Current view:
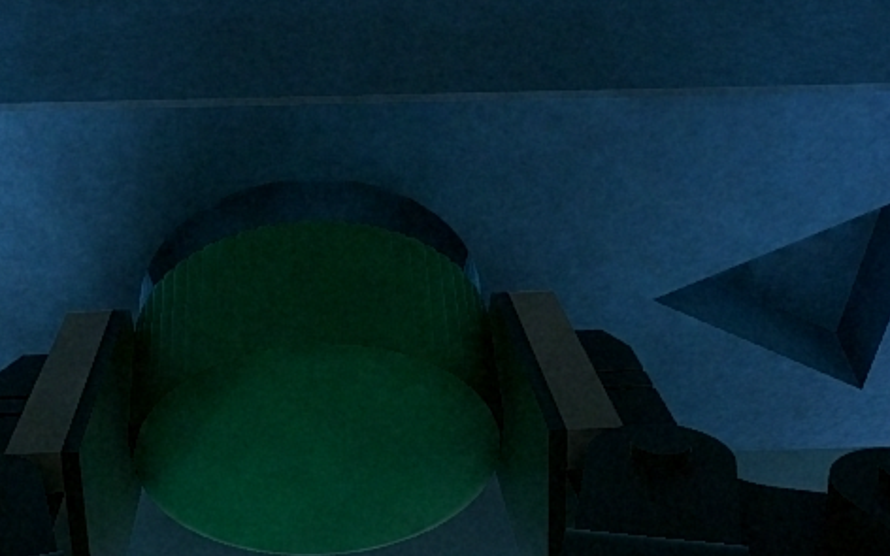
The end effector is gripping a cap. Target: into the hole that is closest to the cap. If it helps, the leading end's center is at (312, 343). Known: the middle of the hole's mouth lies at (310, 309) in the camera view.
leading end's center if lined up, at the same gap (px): (314, 367)
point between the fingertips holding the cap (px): (314, 397)
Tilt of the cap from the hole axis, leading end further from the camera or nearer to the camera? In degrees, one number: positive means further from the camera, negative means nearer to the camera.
-4.3
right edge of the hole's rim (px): (480, 299)
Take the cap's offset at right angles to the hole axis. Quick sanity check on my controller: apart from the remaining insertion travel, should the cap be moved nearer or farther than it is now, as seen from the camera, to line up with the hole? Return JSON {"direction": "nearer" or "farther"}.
{"direction": "farther"}
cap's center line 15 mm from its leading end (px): (317, 449)
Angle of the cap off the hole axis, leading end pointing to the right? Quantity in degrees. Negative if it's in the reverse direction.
+0.5
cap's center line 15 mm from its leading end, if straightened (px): (318, 442)
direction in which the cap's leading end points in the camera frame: [-0.04, -0.71, 0.70]
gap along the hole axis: 10.0 mm
